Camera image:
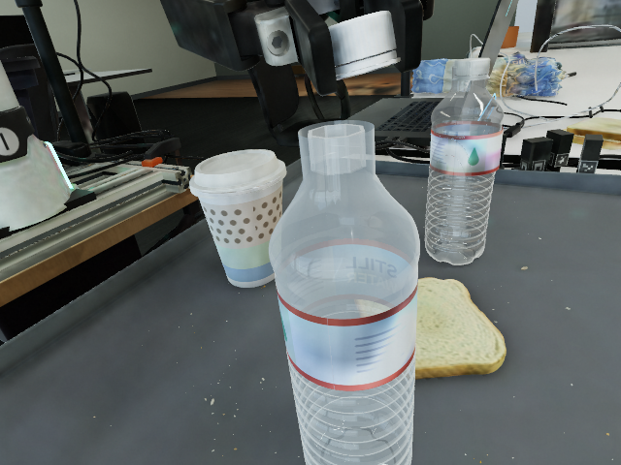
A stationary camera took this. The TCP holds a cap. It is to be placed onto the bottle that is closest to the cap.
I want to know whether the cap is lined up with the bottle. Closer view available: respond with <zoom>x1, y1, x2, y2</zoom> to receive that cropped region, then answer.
<zoom>270, 0, 450, 180</zoom>
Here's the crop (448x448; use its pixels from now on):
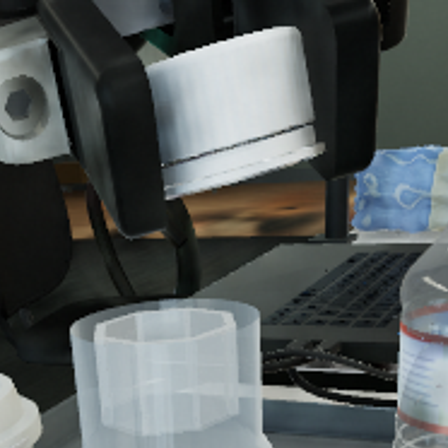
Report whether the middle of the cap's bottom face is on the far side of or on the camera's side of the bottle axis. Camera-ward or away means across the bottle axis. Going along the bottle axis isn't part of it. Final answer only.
Far side
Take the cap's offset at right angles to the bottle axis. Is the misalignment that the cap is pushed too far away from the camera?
Yes
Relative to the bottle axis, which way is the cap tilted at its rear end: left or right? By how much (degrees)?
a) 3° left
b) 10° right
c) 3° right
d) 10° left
d
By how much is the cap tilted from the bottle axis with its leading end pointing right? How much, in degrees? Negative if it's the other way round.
10
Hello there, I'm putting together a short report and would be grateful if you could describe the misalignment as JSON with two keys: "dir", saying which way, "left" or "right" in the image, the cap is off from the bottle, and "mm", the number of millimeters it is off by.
{"dir": "right", "mm": 11}
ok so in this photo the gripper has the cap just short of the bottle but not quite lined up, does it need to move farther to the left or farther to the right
farther to the left
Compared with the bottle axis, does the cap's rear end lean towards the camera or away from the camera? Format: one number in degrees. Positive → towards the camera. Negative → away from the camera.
-4
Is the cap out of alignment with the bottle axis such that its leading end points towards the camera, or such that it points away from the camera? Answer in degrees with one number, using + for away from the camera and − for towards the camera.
-4
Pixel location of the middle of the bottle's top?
(164, 324)
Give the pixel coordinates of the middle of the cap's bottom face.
(230, 179)
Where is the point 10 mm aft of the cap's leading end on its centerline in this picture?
(216, 104)
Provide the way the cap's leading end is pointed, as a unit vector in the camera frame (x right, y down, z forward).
[0.26, 0.89, 0.38]
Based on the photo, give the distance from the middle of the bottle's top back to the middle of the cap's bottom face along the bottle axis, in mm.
18
